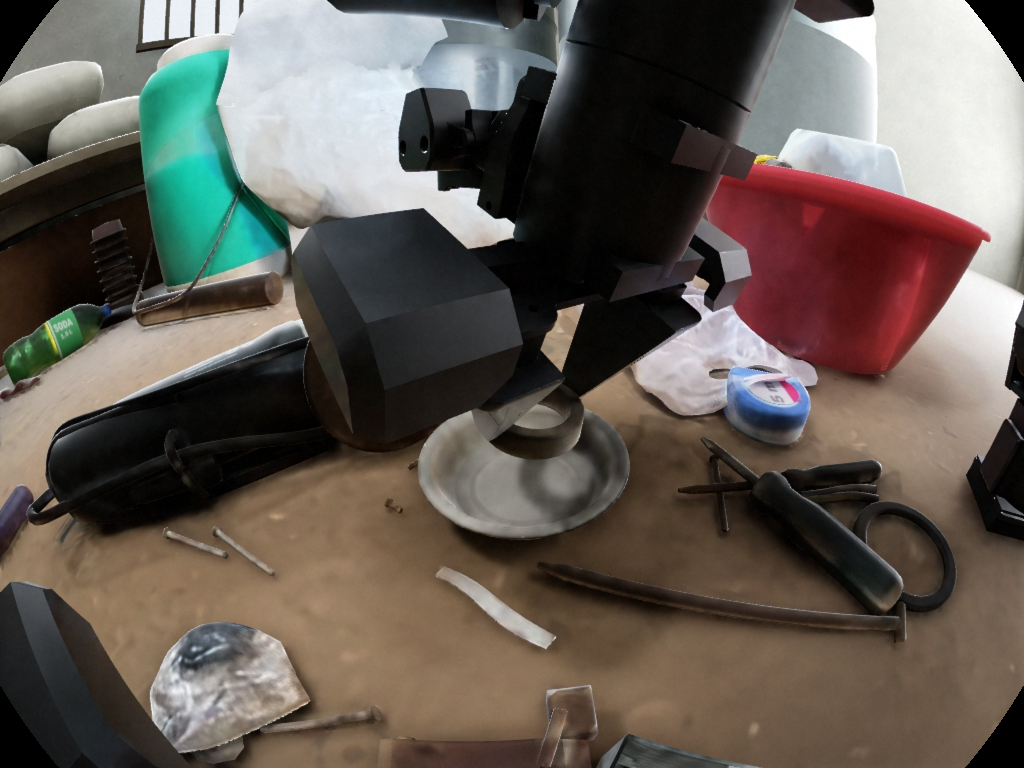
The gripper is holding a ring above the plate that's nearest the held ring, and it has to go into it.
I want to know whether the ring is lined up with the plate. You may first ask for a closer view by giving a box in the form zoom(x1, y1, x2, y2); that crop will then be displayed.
zoom(380, 320, 710, 650)
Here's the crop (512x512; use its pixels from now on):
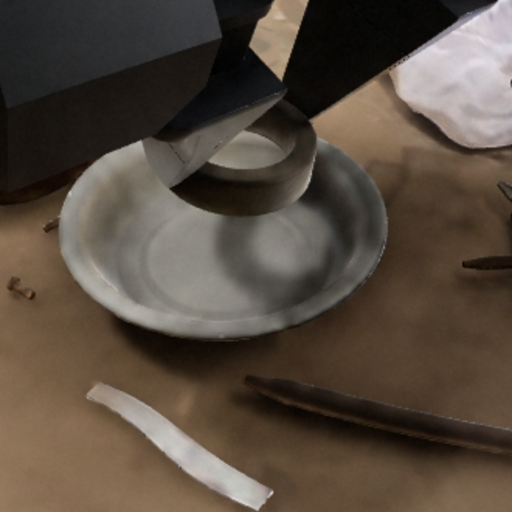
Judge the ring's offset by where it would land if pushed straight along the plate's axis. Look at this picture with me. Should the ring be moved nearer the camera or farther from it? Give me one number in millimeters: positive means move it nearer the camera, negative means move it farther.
+8.6 mm
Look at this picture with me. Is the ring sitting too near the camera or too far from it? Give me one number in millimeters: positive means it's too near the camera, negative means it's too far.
-8.6 mm
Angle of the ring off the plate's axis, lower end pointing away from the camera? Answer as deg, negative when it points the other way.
3.8
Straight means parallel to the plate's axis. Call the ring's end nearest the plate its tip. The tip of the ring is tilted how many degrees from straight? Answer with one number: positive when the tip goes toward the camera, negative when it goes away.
-3.8°
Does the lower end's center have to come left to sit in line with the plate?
Yes
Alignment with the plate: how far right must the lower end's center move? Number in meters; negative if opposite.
-0.0043
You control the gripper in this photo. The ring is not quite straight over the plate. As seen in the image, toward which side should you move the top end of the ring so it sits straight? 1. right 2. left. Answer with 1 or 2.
2
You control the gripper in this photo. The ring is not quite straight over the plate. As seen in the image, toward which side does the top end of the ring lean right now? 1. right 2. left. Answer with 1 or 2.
1
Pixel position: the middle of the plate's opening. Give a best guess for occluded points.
(221, 206)
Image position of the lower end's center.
(234, 164)
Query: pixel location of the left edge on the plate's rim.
(71, 209)
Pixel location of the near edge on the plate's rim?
(223, 326)
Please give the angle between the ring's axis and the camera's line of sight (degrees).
50.4
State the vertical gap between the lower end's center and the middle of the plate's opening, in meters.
0.0103
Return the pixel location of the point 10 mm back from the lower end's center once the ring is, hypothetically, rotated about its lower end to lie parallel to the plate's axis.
(233, 138)
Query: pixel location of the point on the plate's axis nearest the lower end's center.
(220, 181)
